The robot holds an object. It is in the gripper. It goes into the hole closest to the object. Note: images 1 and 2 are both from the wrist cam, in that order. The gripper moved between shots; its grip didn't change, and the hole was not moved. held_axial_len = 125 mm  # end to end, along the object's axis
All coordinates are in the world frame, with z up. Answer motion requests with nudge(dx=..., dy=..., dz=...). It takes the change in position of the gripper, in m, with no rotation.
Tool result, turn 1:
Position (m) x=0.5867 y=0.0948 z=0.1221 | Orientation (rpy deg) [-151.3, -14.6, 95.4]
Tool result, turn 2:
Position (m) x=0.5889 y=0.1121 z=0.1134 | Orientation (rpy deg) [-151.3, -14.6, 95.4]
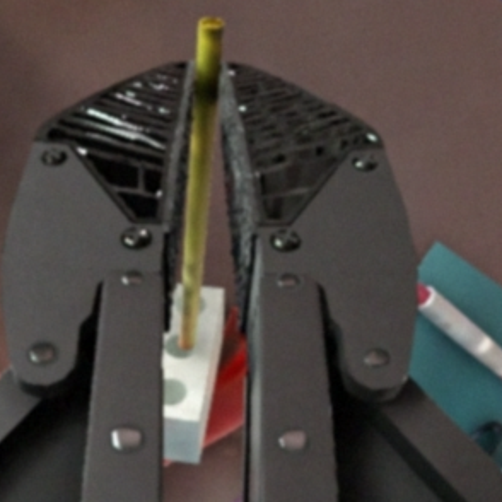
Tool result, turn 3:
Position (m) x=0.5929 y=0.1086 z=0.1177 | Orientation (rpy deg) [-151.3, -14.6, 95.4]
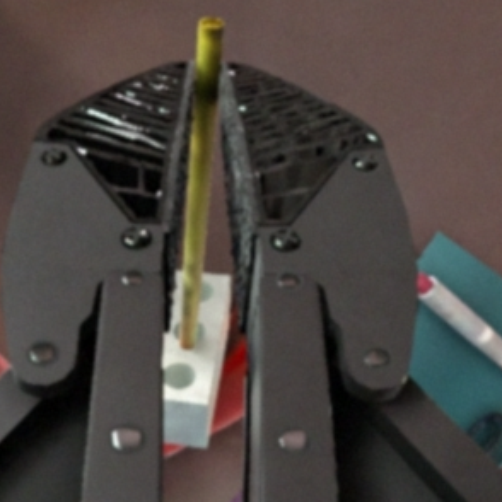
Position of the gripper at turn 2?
x=0.5889 y=0.1121 z=0.1134
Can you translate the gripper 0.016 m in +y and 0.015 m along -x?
nudge(dx=-0.0150, dy=0.0160, dz=0.0000)
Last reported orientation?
[-151.3, -14.6, 95.4]
